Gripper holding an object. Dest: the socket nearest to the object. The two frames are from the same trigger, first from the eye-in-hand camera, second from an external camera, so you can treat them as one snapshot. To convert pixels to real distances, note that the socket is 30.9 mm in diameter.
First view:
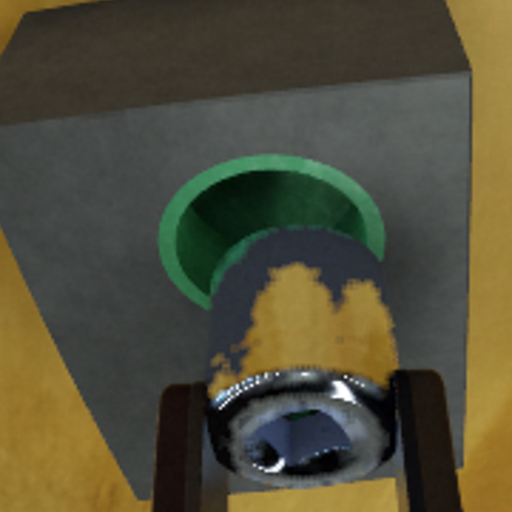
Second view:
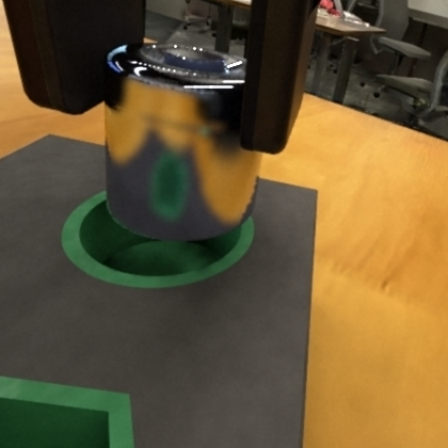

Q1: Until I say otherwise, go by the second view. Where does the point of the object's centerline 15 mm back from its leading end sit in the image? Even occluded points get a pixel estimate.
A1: (191, 130)
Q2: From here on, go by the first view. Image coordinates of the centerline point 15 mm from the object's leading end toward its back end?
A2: (301, 365)
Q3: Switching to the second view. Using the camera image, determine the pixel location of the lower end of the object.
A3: (186, 199)
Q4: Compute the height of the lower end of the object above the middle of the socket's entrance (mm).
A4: 8.1
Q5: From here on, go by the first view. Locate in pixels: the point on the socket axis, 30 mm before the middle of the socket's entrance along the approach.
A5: (275, 399)
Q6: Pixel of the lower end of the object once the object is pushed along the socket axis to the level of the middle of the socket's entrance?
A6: (297, 253)
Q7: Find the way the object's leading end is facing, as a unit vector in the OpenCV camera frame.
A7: [-0.11, -0.63, 0.77]
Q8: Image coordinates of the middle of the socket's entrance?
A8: (271, 247)
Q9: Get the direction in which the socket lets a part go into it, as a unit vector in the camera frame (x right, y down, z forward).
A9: [-0.13, -0.63, 0.77]
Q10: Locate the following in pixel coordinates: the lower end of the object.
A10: (299, 289)
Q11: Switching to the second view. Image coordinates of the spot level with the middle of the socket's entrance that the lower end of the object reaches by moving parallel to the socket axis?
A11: (182, 232)
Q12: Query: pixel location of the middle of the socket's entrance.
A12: (167, 223)
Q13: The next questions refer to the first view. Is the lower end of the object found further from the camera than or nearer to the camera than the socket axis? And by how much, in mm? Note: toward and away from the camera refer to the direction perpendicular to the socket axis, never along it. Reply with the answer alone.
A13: 1.5 mm further
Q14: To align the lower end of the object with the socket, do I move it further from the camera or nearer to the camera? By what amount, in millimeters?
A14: 1.5 mm nearer
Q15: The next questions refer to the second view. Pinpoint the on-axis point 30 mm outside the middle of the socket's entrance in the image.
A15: (178, 87)
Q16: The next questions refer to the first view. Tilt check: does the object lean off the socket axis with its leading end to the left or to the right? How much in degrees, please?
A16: 1 degree right
